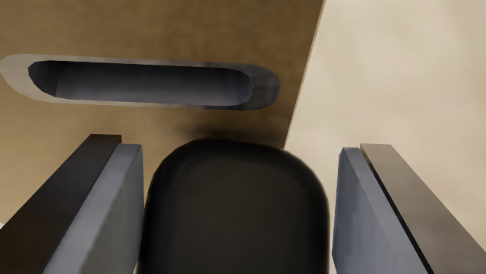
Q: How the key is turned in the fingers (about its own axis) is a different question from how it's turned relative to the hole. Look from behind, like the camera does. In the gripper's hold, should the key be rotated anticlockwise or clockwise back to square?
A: It should be rotated anticlockwise by 12 degrees.
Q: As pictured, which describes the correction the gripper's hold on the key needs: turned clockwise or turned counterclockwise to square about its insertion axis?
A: It needs to be turned counterclockwise.
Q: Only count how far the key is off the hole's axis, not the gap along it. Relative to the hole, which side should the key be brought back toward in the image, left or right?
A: Left
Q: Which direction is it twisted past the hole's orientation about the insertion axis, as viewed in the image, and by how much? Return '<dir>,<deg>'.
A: clockwise,11
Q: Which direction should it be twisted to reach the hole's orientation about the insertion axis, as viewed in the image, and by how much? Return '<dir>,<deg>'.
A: counterclockwise,11
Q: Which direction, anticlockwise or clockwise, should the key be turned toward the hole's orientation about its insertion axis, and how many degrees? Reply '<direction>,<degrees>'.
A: anticlockwise,11
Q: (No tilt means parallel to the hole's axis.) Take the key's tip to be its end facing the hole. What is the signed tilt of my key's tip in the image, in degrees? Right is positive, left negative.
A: 4°
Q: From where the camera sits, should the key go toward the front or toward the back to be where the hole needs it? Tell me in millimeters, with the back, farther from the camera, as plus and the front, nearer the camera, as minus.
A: -15.7 mm
